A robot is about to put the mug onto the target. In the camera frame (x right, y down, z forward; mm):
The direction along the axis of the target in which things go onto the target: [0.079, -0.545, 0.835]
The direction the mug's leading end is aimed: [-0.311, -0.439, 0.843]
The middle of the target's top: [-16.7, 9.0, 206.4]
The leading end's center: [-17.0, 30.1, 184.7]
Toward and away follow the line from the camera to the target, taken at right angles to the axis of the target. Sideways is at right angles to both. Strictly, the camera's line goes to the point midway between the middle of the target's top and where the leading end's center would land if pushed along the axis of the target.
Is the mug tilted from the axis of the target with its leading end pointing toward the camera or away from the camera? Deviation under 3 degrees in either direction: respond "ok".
Away
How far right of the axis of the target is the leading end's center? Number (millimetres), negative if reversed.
3
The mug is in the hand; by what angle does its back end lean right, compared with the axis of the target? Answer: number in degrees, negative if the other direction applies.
21
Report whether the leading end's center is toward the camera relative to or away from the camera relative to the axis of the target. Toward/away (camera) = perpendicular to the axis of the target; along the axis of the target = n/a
Away
